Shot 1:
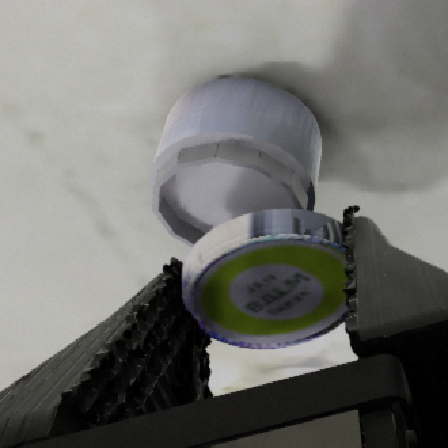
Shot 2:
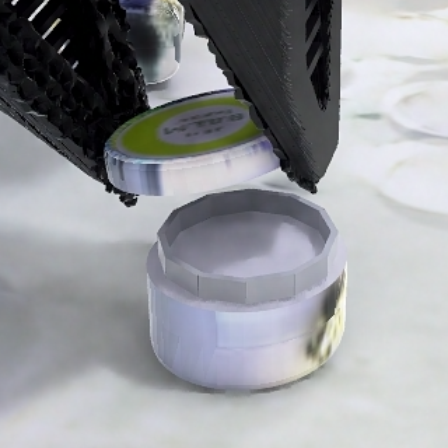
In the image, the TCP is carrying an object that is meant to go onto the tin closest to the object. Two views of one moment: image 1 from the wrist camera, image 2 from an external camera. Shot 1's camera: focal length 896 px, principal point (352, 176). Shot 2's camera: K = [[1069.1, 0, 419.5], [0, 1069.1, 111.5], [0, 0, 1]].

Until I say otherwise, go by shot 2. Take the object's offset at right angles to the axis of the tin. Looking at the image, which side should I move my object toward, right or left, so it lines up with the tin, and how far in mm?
Right, 7 mm
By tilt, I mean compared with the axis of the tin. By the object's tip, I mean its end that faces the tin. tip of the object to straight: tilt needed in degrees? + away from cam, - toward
+6°
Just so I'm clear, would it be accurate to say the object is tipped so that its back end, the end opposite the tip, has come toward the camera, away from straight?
No
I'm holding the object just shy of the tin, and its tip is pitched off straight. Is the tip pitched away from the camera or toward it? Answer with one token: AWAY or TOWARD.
TOWARD
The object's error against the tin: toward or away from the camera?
Away
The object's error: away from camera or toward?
Away from the camera.
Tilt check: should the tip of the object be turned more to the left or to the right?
left
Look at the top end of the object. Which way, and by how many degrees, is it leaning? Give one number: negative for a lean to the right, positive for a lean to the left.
+10°
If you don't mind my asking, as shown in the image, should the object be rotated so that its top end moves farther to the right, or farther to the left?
Its top end should move 10° farther to the right.
